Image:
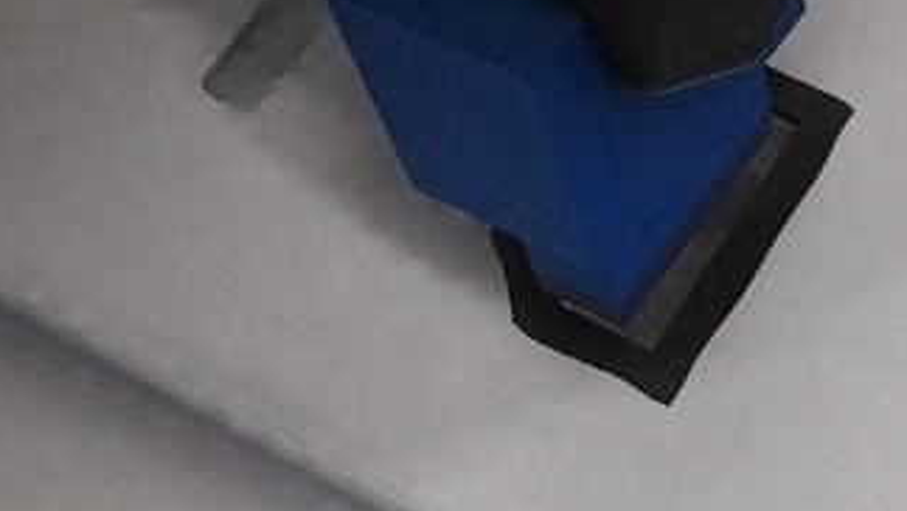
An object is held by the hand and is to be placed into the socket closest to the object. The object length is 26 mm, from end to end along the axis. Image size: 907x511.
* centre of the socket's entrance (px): (660, 197)
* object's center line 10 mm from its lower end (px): (617, 97)
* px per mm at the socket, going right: 16.0
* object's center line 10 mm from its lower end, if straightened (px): (630, 123)
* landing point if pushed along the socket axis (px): (652, 229)

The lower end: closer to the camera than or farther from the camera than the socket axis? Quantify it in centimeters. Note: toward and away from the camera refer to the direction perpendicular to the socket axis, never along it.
0.2 cm closer

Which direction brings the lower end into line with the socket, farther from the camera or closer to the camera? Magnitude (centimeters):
0.2 cm farther

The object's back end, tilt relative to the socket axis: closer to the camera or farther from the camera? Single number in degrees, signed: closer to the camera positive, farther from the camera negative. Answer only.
-11

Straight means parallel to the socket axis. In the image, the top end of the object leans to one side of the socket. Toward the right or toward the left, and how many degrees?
Toward the left, 2°

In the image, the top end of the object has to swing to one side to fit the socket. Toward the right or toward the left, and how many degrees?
Toward the right, 2°
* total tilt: 11°
